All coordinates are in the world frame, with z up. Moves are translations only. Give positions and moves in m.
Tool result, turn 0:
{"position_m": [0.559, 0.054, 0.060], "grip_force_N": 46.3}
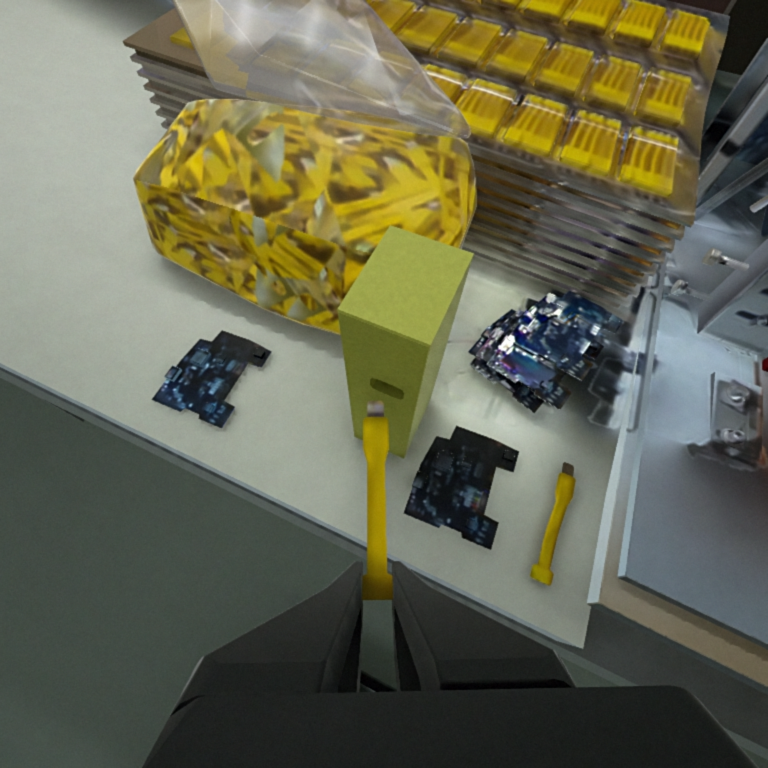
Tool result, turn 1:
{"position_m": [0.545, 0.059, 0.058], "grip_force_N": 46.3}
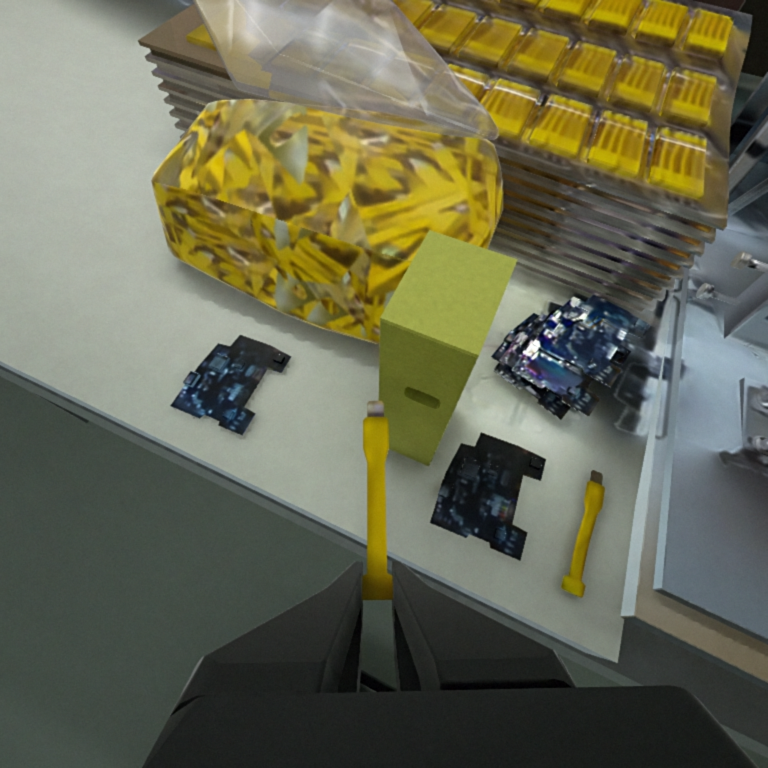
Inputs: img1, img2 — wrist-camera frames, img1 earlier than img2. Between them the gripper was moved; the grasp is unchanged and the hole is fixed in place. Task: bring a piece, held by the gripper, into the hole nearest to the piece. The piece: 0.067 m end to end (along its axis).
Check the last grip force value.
46.3 N
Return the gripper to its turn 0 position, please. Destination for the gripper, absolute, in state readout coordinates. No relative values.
[0.559, 0.054, 0.060]
